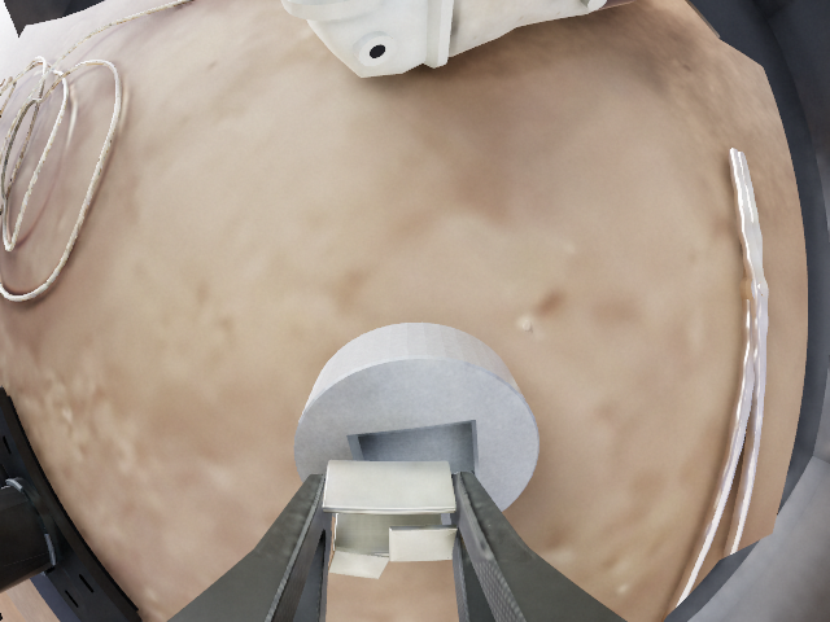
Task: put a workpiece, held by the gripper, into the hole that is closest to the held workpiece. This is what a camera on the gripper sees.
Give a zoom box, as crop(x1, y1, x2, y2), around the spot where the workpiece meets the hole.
crop(190, 230, 570, 610)
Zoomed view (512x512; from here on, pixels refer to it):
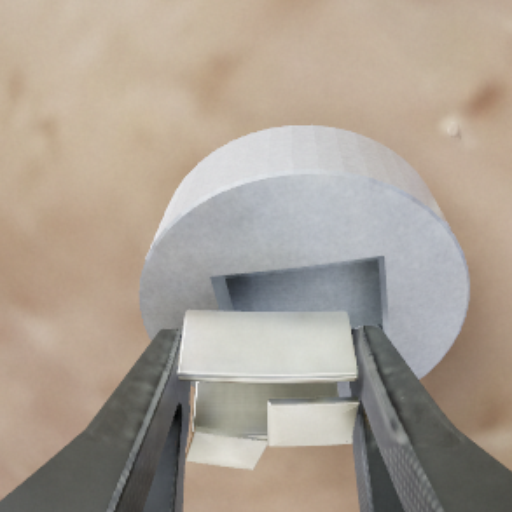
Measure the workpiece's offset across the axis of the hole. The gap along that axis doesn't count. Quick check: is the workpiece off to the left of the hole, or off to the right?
It's off to the left.
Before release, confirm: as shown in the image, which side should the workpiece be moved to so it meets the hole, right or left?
Right
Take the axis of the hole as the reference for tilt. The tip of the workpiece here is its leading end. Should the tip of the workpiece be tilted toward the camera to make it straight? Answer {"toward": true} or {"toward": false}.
{"toward": false}
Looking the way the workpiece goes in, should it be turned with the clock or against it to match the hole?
Against it
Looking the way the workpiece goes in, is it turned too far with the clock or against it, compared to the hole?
With it
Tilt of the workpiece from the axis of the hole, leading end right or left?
Left
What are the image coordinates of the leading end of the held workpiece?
[266, 342]
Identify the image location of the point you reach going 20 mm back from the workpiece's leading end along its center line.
[267, 421]
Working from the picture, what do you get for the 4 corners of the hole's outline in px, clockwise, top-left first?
[209, 276], [384, 255], [390, 355], [239, 373]
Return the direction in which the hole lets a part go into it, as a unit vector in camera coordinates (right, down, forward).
[-0.03, -0.31, 0.95]
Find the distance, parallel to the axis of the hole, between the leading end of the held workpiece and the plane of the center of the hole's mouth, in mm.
7 mm
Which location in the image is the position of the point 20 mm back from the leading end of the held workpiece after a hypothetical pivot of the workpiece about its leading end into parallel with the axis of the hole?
[263, 413]
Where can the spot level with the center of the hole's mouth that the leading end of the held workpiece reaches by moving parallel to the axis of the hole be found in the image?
[267, 319]
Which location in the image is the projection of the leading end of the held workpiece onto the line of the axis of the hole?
[307, 343]
